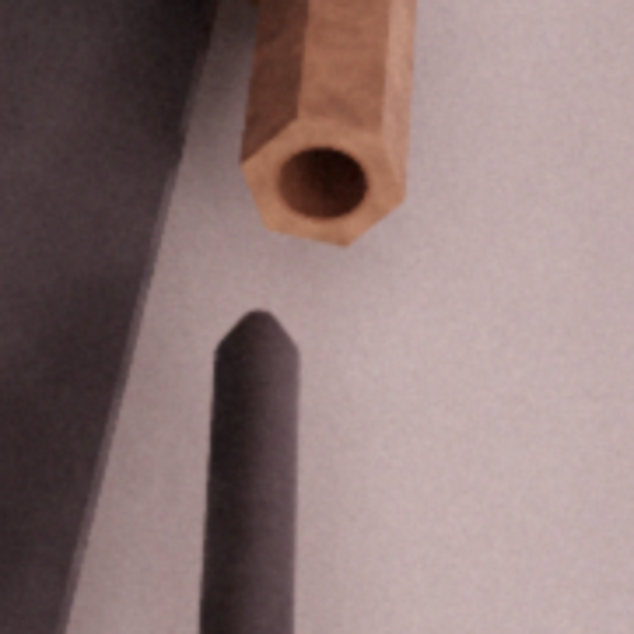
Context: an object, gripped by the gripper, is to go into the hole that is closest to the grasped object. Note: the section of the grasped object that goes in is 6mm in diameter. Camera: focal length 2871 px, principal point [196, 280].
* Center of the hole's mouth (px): [322, 183]
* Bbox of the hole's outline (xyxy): [277, 147, 367, 219]
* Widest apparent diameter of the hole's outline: 90 px
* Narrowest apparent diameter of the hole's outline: 71 px
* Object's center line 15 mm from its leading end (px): [253, 469]
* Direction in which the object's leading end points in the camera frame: [0.04, -0.64, 0.76]
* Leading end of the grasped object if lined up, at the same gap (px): [311, 303]
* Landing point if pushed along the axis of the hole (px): [273, 201]

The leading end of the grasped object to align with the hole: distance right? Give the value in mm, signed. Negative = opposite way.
+3.5

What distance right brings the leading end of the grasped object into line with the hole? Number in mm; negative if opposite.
+3.5

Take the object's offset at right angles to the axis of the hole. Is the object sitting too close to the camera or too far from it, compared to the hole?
Too far

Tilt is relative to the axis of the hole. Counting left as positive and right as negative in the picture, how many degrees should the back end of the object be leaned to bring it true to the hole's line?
3°

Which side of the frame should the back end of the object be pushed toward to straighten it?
Left
